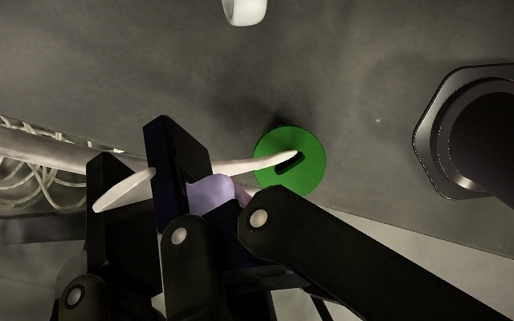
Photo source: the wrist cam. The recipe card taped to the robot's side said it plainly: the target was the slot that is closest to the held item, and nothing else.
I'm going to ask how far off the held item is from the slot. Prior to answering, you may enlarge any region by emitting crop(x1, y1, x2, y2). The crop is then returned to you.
crop(230, 110, 330, 210)
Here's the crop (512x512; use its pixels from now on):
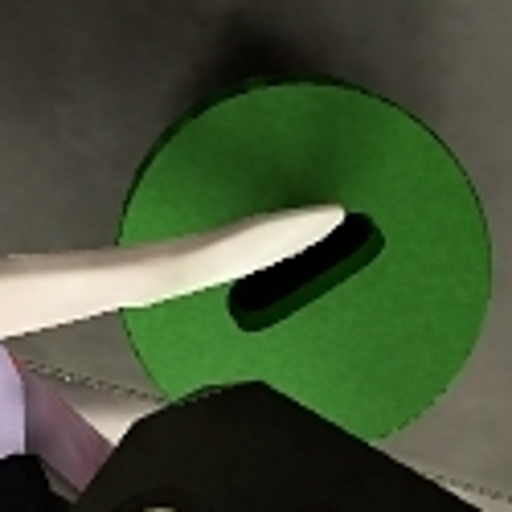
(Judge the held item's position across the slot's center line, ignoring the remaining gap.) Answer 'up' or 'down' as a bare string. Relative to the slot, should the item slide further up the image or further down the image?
down
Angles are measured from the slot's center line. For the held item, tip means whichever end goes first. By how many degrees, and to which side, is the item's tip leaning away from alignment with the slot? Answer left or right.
12.3 degrees, right
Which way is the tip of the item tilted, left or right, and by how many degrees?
Right, 12.3 degrees
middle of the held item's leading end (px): [317, 232]
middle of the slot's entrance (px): [302, 268]
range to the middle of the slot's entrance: 35.0 cm
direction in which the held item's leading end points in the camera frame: [0.25, -0.05, 0.97]
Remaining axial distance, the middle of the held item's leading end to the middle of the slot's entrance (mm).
Unclear from nearly end-on: roughly 0 to 12 mm. A look from the side would settle it.
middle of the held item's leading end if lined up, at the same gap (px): [303, 269]
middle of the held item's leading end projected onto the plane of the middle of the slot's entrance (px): [316, 232]
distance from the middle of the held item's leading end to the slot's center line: 5 mm
